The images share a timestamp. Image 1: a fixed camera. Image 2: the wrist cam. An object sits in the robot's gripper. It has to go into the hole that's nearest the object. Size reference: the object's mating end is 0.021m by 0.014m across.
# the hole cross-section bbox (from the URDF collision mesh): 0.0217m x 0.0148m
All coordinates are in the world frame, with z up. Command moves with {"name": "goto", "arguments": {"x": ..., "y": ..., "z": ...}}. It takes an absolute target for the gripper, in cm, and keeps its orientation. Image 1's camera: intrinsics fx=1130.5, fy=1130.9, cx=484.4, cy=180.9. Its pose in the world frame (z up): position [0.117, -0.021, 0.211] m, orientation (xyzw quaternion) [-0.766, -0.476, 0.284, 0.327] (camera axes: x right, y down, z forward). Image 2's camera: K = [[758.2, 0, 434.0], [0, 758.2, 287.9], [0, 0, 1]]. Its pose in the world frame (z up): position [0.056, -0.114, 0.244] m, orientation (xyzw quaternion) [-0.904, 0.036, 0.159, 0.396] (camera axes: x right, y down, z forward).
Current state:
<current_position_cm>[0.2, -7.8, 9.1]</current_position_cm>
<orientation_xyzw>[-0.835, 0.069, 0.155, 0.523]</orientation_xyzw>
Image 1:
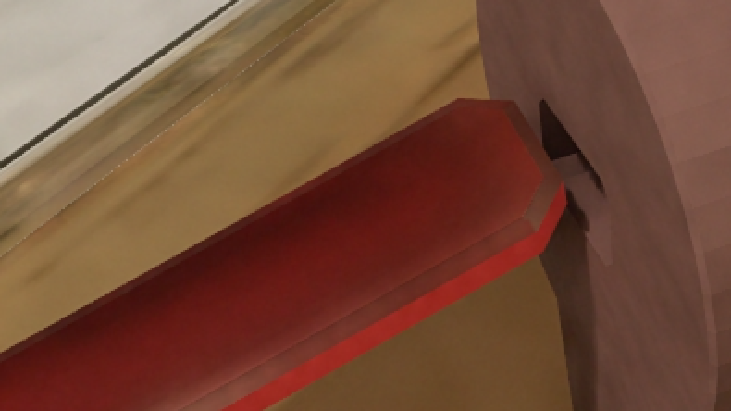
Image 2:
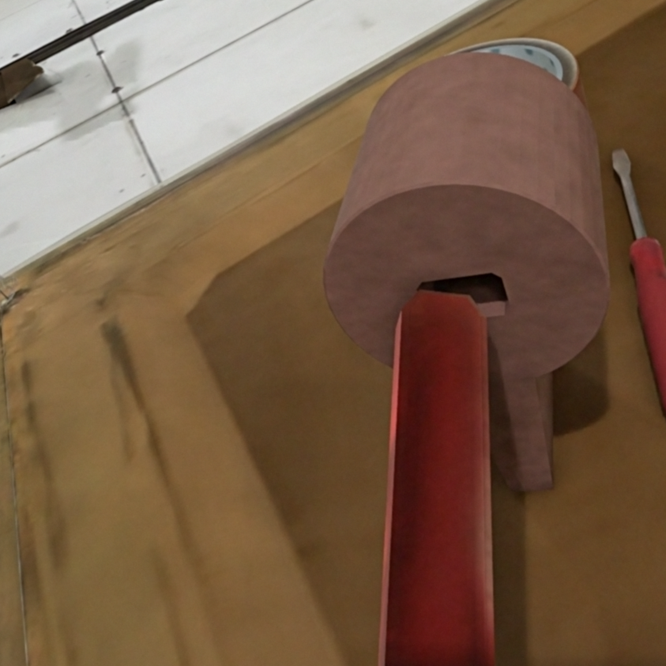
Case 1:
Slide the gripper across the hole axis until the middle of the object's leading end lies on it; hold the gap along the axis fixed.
{"name": "goto", "arguments": {"x": 0.7, "y": -7.8, "z": 8.9}}
